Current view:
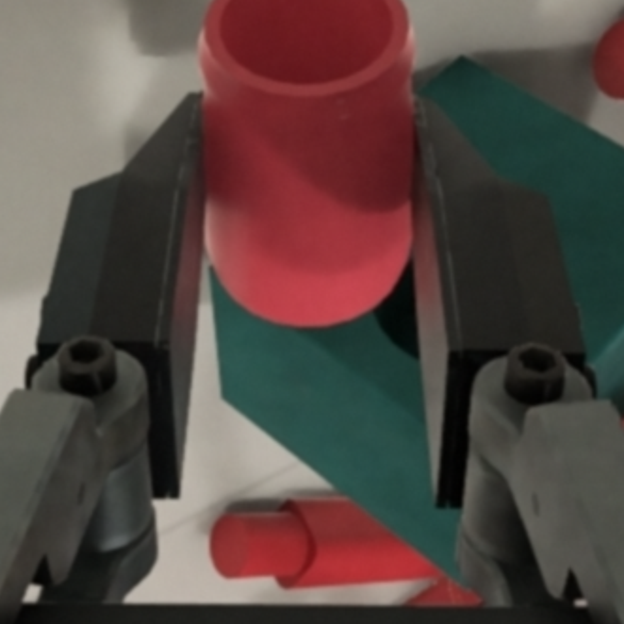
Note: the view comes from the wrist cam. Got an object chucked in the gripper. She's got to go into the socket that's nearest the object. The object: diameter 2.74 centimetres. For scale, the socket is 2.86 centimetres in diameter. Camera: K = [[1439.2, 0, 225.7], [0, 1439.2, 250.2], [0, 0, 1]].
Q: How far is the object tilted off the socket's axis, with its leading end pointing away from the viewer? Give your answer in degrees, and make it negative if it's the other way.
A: -1

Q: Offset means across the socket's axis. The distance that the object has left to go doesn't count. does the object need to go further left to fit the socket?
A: no

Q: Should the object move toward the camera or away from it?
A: away

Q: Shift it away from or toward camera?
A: Away

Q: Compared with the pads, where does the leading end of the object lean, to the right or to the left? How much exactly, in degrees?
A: 1 deg right

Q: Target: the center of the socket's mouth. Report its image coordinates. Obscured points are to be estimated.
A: (459, 296)

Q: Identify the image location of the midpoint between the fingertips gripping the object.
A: (308, 112)

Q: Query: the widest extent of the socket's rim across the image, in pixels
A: 180

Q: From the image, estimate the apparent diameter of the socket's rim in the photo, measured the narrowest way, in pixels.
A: 141

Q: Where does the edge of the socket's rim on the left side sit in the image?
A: (370, 290)

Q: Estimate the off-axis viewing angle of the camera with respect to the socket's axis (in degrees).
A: 37

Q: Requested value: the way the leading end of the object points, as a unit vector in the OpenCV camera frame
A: [0.05, 0.64, 0.77]

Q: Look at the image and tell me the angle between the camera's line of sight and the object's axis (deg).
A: 39

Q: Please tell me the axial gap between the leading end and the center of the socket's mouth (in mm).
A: 33.2

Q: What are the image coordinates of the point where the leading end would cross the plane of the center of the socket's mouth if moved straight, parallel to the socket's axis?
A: (310, 390)

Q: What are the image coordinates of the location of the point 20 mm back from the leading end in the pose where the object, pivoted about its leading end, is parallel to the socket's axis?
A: (307, 157)

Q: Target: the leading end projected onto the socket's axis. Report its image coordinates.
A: (476, 157)

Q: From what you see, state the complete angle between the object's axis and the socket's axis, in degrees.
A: 1

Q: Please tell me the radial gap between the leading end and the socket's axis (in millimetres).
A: 30.2
